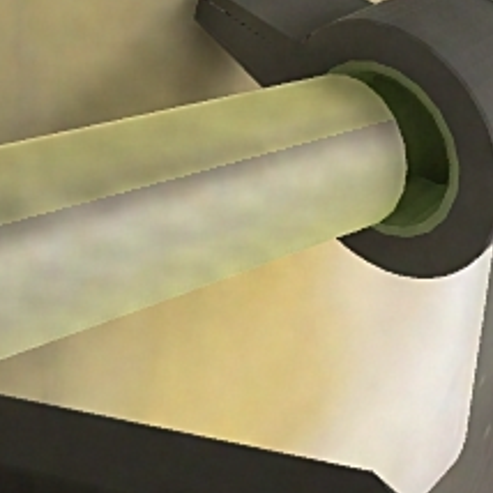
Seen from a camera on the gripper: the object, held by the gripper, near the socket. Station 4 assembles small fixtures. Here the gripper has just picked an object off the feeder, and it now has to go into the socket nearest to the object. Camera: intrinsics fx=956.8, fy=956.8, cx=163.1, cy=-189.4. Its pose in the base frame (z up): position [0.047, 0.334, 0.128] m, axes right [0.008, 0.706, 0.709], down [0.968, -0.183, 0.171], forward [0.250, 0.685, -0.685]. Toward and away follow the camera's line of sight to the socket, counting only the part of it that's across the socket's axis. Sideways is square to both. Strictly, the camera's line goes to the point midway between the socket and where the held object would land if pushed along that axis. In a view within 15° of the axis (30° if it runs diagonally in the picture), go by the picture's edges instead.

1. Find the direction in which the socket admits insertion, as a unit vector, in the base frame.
[0.09, 1.00, 0.00]
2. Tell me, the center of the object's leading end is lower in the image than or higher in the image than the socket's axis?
Higher
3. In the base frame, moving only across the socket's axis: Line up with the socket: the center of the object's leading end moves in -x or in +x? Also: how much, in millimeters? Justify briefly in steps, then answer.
Move down in the image ≈ 2.7 mm, along [0.67, -0.06, 0.74]
Move away from the camera ≈ -4.4 mm, along [0.73, -0.07, -0.68]
x: 2.7 × 0.67 + -4.4 × 0.73 = -1.4 mm
Final answer: -x, 1.4 mm
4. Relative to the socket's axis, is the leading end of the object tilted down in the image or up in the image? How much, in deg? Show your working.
Leading end at [347, 148]
50 mm back along its center line: [140, 199]
If it were straight, that would be at [155, 263]
The difference has a component of 62.2 px up in the image
At about 7.14 px/mm, that's 62.2 / 7.14 = 8.7 mm
Its back end leans asin(8.7 / 50) = 10° that way, so its leading end points down in the image
Final answer: Down, 10°
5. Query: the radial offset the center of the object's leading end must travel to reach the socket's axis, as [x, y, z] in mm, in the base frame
[-1.4, 0.1, 5.0]
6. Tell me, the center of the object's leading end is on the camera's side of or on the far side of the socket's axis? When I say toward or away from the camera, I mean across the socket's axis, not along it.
Far side
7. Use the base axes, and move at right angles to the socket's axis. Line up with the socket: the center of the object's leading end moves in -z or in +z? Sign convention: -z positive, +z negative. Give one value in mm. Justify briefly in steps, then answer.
Move down in the image ≈ 2.7 mm, along [0.67, -0.06, 0.74]
Move away from the camera ≈ -4.4 mm, along [0.73, -0.07, -0.68]
z: 2.7 × 0.74 + -4.4 × -0.68 = 5.0 mm
Final answer: -5.0
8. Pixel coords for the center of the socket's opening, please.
[378, 147]
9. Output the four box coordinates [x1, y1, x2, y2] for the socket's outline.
[315, 70, 449, 226]
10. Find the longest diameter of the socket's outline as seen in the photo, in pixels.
168 px
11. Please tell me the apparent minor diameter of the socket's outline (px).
119 px
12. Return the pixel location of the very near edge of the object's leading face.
[397, 117]
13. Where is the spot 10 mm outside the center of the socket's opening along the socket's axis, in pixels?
[347, 167]
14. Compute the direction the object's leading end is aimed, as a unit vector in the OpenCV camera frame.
[0.75, 0.08, 0.66]
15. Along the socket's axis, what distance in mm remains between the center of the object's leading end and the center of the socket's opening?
2.6 mm
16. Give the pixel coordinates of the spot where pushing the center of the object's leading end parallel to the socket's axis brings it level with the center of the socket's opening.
[354, 143]
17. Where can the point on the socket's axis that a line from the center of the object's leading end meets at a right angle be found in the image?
[370, 152]
